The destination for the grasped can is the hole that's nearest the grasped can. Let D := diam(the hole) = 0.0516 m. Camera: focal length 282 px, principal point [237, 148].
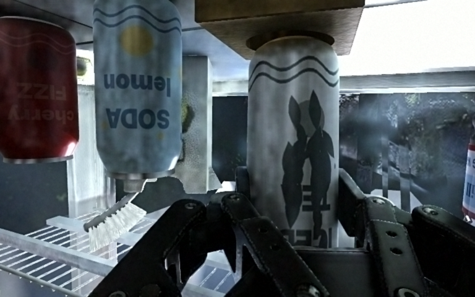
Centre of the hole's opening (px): [288, 43]
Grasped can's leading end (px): [292, 49]
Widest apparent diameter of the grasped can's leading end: 72 px
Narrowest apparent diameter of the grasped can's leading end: 28 px
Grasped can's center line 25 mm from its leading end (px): [292, 92]
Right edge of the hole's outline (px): [334, 42]
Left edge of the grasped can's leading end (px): [257, 51]
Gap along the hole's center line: 4.3 mm
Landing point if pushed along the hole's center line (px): [293, 42]
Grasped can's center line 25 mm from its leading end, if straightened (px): [291, 93]
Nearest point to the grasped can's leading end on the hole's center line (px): [288, 51]

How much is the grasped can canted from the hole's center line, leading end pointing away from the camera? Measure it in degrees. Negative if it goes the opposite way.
8

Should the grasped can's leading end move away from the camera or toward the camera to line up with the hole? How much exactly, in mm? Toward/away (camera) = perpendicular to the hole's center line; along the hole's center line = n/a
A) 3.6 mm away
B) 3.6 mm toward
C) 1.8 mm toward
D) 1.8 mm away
A

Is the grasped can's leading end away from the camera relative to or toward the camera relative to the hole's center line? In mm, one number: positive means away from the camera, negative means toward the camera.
-3.6

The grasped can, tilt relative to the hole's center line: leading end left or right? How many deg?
1° left

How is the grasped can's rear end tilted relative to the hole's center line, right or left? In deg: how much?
1° right
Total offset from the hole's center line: 4.4 mm
